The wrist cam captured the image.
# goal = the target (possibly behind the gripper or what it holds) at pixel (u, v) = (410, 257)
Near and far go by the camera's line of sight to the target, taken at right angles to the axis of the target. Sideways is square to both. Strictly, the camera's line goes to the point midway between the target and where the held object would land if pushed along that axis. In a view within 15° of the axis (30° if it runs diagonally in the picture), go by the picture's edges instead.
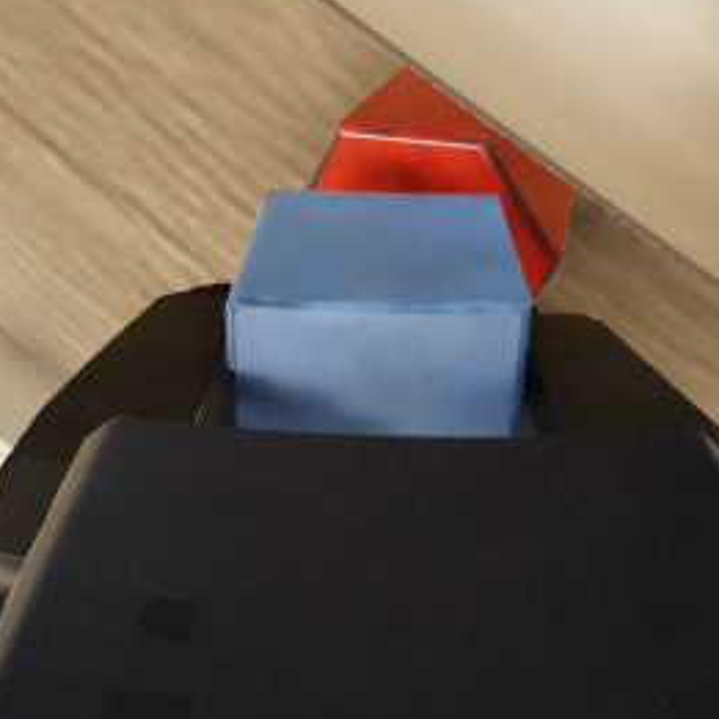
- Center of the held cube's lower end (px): [377, 301]
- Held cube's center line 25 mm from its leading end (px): [377, 413]
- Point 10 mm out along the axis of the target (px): [393, 286]
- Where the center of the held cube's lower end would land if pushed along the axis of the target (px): [410, 246]
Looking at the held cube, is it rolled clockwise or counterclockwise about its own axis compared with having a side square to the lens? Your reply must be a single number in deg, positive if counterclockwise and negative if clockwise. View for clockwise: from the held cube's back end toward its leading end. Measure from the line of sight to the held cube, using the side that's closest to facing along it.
-1.3
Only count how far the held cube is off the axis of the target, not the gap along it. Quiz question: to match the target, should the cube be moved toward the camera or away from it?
Away from it
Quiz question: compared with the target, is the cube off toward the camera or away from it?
Toward it
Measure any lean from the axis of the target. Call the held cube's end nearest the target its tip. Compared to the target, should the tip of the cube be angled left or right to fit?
Right.
